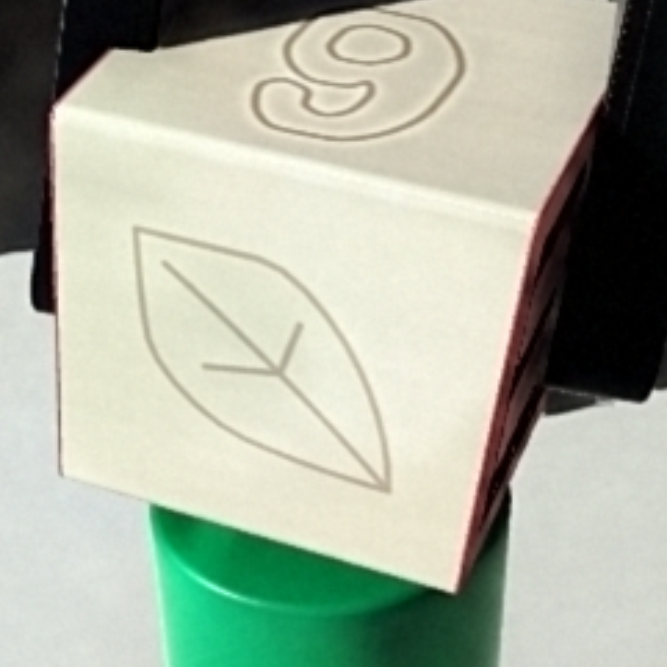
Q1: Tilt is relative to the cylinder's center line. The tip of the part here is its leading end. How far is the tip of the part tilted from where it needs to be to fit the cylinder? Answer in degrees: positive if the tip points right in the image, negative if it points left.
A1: -6.4°
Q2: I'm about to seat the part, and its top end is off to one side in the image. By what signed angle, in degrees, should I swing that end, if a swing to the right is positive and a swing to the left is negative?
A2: -6.4°
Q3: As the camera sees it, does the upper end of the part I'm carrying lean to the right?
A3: Yes
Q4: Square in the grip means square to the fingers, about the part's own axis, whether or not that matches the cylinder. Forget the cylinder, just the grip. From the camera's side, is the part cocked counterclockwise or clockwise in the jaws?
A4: clockwise
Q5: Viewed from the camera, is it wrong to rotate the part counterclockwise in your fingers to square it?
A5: No
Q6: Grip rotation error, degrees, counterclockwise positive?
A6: -9.6°
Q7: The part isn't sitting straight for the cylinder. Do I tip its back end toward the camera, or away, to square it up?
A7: Away
